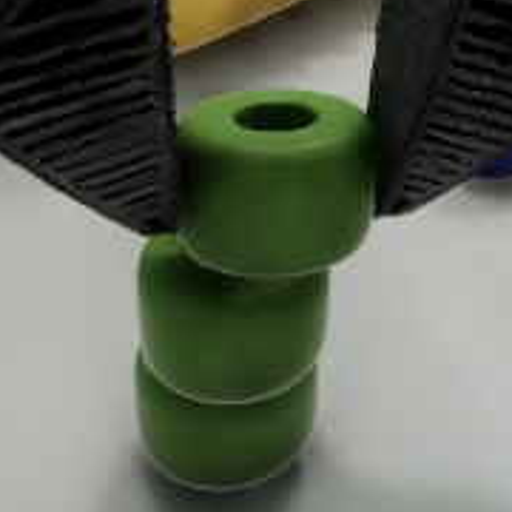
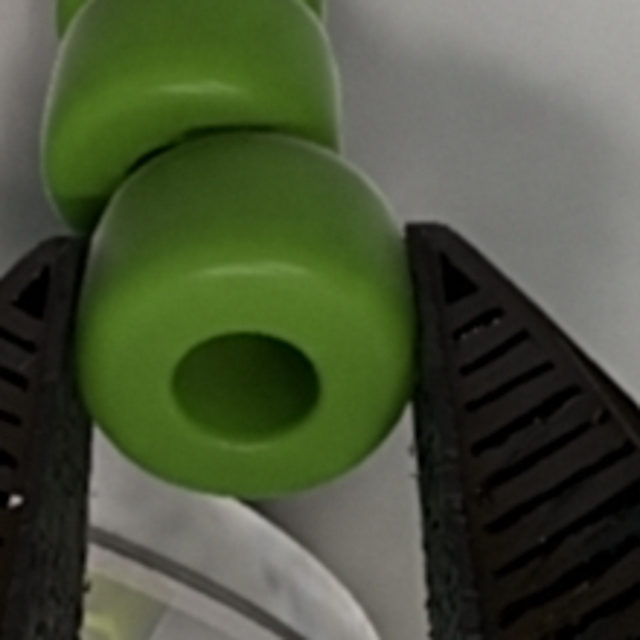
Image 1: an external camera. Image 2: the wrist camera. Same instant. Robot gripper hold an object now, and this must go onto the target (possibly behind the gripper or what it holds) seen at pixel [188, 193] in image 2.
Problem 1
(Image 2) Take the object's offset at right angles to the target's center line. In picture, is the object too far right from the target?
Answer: Yes
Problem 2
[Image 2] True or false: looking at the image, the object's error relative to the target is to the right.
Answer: True
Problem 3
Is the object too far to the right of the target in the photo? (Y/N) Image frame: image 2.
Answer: Y
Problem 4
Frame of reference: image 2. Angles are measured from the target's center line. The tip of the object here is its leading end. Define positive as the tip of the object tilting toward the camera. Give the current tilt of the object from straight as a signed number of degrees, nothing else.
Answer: -12
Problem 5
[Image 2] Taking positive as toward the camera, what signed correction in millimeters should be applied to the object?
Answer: +3.2 mm
